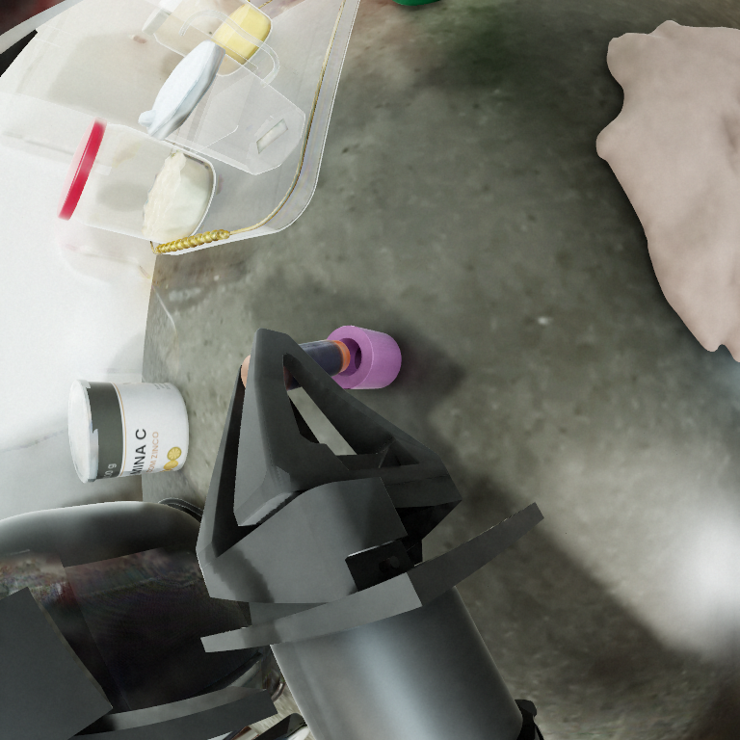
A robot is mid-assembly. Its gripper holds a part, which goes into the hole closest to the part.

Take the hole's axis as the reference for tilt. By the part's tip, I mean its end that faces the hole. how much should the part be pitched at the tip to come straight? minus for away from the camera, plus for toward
+6.8°
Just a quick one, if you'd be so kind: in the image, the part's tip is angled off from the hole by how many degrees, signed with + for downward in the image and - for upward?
-10.3°
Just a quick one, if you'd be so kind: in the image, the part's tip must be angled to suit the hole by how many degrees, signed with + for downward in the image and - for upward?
+10.3°
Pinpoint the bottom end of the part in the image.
[336, 356]
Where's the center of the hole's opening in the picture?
[345, 357]
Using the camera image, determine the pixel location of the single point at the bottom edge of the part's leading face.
[336, 372]
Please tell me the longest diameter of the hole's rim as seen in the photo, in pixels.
39 px
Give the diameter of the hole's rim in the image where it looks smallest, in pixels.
31 px
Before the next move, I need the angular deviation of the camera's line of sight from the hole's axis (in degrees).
36.2°
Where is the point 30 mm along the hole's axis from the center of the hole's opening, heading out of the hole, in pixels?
[306, 353]
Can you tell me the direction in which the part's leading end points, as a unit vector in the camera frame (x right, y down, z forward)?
[0.44, -0.16, 0.88]
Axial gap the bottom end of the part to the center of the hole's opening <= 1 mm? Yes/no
No
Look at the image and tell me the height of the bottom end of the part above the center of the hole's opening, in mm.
7.7 mm
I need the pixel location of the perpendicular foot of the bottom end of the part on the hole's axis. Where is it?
[336, 356]
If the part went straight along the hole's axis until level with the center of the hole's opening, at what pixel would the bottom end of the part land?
[345, 357]
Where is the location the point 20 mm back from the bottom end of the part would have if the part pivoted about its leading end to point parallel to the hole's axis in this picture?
[309, 353]
